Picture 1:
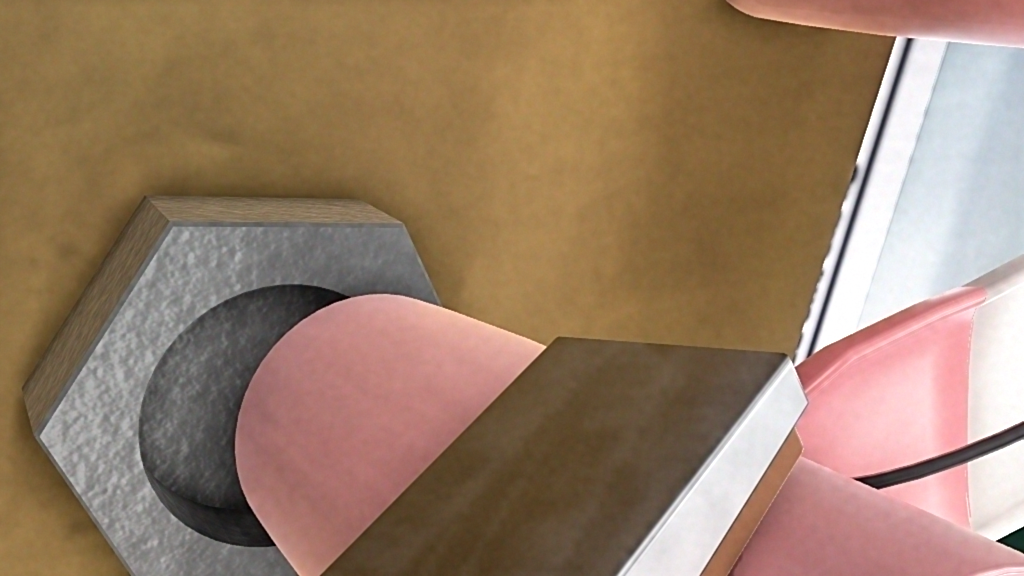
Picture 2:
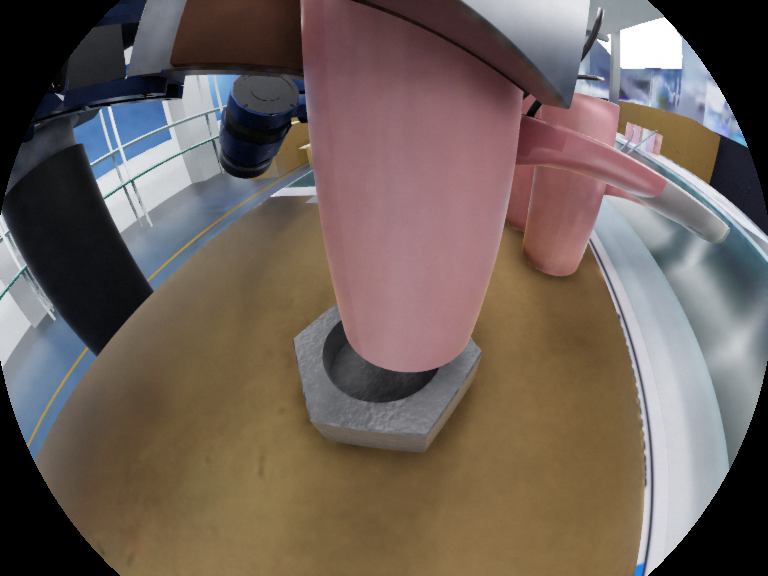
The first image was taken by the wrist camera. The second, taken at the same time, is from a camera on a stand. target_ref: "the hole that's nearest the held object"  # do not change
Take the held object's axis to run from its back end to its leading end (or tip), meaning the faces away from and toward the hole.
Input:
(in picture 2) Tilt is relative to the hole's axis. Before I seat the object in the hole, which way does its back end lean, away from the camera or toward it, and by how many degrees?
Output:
Away from the camera, by 2.6 degrees.
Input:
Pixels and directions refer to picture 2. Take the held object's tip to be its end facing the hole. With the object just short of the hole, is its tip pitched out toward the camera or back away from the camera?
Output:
Out toward the camera
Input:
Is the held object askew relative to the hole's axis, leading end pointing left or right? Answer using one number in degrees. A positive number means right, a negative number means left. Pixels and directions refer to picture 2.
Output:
-3.9
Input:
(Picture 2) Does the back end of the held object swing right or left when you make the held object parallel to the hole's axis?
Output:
Left
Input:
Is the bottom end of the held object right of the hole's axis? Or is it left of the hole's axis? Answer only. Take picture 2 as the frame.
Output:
Right
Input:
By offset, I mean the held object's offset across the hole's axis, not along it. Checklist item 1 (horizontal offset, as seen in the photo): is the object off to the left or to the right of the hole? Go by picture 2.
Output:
Right
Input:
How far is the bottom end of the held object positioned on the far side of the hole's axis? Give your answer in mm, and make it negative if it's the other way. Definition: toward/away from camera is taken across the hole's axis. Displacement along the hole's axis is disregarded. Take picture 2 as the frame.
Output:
0.4
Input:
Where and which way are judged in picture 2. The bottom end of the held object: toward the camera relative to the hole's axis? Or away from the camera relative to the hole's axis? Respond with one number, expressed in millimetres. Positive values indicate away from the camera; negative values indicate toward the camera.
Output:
0.4
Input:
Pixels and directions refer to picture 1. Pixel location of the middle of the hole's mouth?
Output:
(282, 418)
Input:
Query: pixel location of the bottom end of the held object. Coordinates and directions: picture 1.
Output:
(367, 426)
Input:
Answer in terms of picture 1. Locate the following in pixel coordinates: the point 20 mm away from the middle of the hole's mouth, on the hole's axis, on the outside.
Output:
(329, 476)
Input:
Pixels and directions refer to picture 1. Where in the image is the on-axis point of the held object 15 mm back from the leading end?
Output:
(417, 463)
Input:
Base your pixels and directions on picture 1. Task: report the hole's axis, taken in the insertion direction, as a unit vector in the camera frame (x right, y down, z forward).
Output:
[-0.45, -0.25, 0.86]
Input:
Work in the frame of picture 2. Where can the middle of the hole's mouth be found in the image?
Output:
(381, 347)
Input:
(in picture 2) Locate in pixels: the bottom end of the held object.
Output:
(408, 321)
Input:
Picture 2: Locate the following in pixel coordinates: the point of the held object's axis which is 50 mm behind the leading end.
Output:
(413, 128)
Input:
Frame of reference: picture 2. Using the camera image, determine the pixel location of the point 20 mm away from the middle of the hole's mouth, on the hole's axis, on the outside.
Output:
(374, 300)
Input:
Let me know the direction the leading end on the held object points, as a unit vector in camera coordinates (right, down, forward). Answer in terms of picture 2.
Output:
[0.02, 0.78, 0.62]
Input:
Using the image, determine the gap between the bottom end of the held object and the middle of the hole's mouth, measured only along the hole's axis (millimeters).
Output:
10.4 mm
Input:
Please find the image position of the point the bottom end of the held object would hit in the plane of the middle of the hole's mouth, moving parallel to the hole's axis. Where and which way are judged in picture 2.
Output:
(408, 343)
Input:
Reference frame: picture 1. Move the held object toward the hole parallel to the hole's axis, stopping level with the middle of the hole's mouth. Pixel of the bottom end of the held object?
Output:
(341, 400)
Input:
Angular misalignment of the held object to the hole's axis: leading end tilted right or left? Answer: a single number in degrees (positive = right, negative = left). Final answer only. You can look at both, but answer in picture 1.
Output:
-3.7
